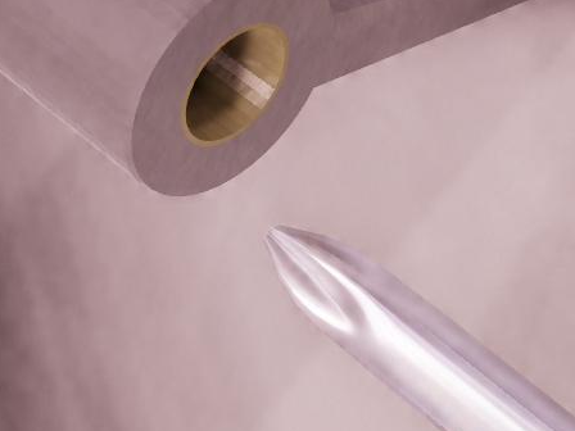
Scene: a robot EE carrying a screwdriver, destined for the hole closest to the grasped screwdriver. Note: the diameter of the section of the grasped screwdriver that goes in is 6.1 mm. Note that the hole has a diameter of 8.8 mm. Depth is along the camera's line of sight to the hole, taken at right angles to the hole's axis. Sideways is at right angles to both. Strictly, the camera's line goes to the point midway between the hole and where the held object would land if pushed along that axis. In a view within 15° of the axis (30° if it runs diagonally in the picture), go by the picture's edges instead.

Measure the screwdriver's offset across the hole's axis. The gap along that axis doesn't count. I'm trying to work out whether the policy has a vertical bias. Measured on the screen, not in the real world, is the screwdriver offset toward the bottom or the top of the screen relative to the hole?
Bottom
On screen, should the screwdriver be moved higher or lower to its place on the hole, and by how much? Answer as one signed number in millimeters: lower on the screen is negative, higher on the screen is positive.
+6.5 mm
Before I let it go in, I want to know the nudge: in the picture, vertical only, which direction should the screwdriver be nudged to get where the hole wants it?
Up
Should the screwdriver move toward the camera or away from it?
toward
